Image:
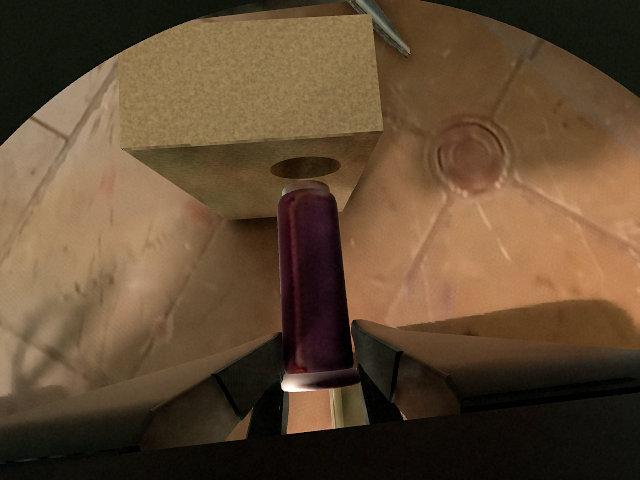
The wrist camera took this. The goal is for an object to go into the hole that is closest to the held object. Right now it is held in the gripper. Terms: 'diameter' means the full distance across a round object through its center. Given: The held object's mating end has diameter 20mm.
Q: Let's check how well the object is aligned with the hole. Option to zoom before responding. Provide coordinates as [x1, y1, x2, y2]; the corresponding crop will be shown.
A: [160, 110, 460, 410]
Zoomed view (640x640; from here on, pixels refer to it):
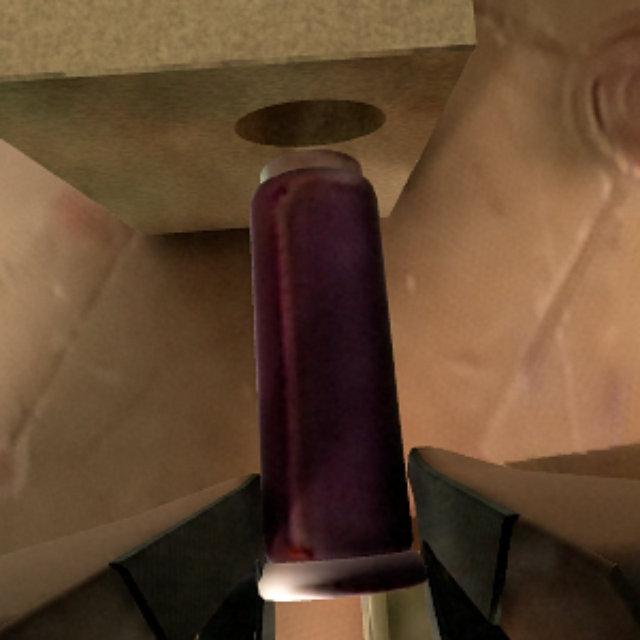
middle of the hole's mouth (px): (310, 125)
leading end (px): (311, 171)
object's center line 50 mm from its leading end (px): (335, 499)
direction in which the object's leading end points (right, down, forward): [-0.08, -0.95, 0.31]
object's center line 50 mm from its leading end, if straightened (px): (336, 493)
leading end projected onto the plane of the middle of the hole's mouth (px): (307, 124)
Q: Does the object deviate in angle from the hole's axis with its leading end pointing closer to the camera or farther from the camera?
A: farther
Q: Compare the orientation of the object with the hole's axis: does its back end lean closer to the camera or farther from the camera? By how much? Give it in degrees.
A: closer, 12°
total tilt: 12°
